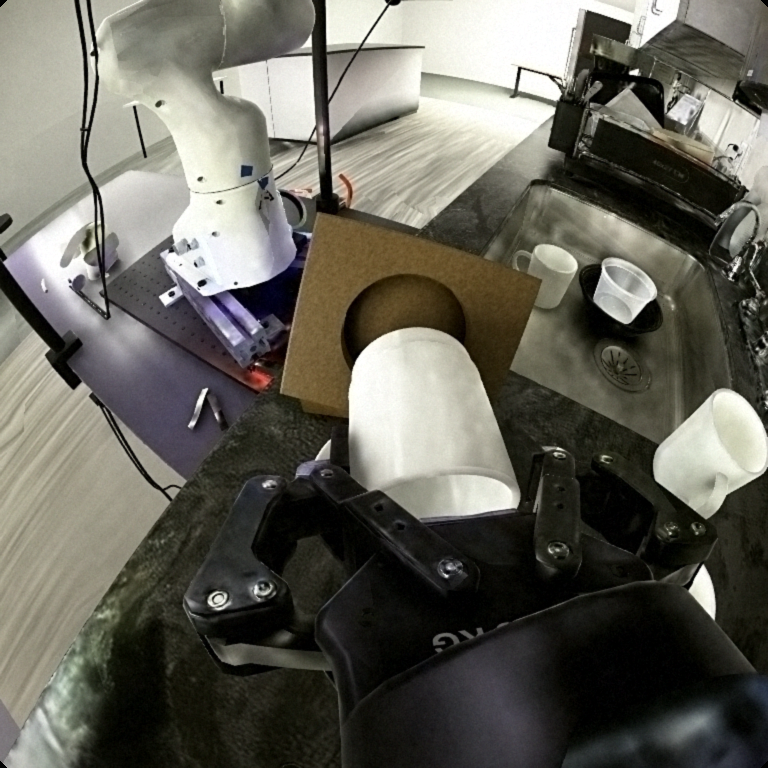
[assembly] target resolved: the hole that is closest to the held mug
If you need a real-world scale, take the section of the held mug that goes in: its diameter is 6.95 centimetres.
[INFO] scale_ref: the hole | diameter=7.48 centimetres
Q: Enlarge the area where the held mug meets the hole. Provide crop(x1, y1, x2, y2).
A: crop(260, 190, 660, 590)
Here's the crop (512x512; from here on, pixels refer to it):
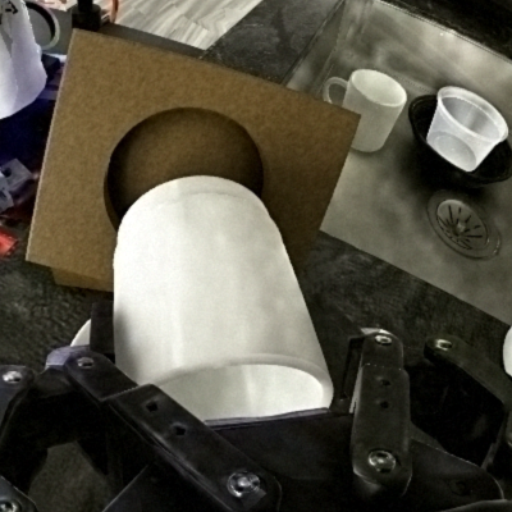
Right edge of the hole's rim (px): (270, 175)
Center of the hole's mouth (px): (188, 191)
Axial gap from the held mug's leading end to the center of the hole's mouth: 12.1 mm
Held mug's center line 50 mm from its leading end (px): (211, 330)
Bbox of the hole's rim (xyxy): [103, 107, 270, 268]
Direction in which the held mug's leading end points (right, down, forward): [-0.06, -0.67, 0.74]
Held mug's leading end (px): (194, 238)
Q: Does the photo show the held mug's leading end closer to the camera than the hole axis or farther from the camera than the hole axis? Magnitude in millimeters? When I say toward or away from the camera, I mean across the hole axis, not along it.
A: Farther, 17.3 mm
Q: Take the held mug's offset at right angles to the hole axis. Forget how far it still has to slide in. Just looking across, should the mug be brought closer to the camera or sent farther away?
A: closer
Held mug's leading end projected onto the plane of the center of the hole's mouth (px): (192, 228)
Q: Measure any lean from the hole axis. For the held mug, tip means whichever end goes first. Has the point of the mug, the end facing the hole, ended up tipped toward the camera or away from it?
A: Toward the camera
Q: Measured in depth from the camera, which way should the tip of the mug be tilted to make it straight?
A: Away from the camera
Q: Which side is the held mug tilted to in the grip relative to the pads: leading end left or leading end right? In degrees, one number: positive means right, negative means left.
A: 1
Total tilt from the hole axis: 19 degrees
